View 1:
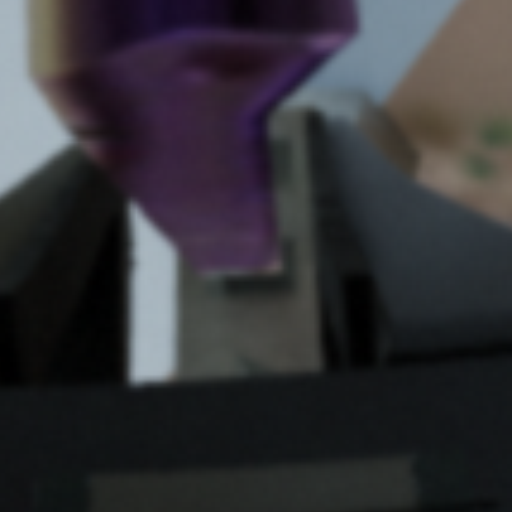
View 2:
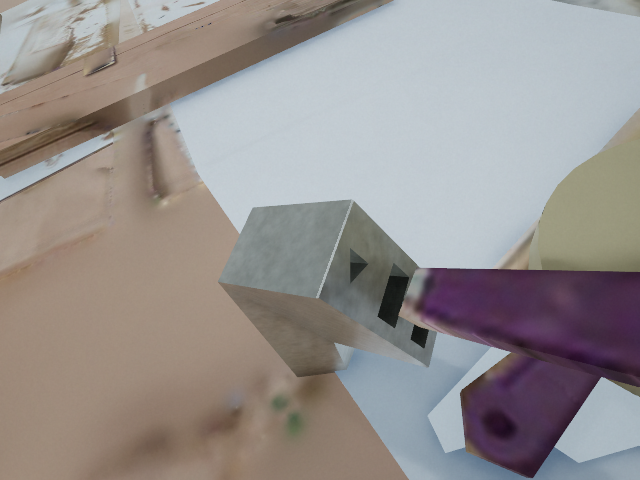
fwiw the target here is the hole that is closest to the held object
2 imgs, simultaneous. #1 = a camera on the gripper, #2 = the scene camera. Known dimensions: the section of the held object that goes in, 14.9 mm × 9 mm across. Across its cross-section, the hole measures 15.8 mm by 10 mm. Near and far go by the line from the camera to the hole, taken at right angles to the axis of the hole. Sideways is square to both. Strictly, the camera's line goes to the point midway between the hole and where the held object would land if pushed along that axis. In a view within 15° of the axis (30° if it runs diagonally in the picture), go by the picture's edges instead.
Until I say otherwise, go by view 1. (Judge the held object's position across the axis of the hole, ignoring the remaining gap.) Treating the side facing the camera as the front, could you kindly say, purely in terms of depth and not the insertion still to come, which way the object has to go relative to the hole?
Toward the front

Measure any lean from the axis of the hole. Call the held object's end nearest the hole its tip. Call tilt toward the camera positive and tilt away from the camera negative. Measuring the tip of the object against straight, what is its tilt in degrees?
-13°

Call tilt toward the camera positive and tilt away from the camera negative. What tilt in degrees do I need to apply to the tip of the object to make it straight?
+13°

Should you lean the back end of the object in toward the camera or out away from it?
away
